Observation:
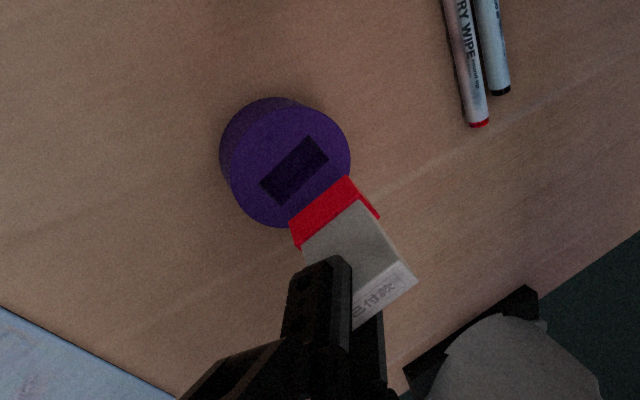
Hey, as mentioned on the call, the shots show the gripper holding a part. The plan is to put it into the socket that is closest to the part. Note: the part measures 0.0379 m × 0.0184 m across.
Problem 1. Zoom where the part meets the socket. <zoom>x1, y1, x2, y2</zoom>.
<zoom>250, 60, 520, 330</zoom>
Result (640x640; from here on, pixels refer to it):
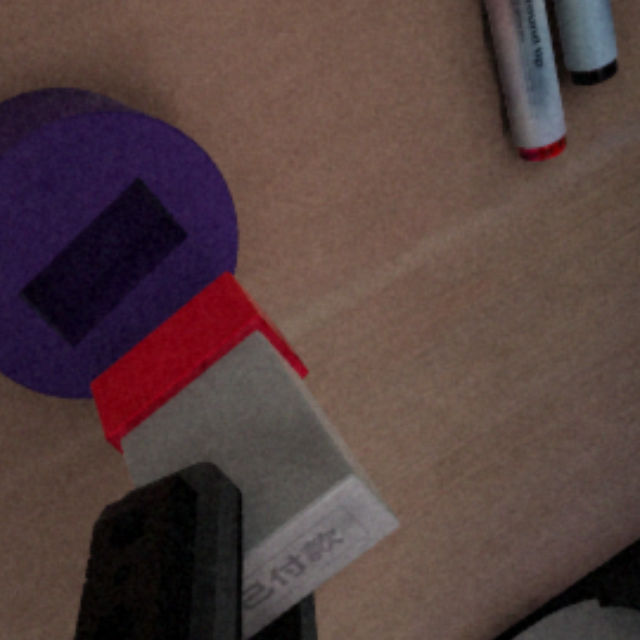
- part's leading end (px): (182, 353)
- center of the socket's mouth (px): (105, 264)
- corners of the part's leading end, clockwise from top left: (87, 383), (226, 268), (275, 324), (141, 432)
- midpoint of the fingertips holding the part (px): (210, 560)
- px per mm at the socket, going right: 3.9
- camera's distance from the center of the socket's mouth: 22.1 cm
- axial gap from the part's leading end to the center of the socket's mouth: 40 mm
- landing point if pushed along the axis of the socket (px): (117, 290)
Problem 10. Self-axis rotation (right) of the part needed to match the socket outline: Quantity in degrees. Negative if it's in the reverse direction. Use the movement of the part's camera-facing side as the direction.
+0.9
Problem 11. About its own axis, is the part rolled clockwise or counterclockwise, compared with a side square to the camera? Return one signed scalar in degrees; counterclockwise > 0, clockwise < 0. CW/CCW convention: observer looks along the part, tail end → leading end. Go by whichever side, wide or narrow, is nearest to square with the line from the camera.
+15.6
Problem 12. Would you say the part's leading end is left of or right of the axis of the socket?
right
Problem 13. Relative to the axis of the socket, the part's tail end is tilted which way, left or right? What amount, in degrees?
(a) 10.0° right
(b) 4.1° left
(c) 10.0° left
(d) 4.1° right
c
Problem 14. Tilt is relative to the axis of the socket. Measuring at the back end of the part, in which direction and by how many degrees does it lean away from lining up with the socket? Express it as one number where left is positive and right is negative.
+10.0°
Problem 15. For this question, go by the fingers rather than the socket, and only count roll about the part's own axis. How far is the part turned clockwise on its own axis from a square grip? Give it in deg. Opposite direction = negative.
-1.5
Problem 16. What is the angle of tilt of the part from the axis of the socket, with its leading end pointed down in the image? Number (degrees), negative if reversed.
-4.8
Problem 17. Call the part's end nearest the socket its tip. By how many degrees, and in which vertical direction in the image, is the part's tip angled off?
4.8° up
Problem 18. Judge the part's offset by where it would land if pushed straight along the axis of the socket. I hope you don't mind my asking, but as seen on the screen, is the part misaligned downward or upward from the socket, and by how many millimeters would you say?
Downward, 8 mm
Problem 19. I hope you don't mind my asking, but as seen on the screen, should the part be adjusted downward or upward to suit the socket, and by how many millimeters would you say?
Upward, 8 mm
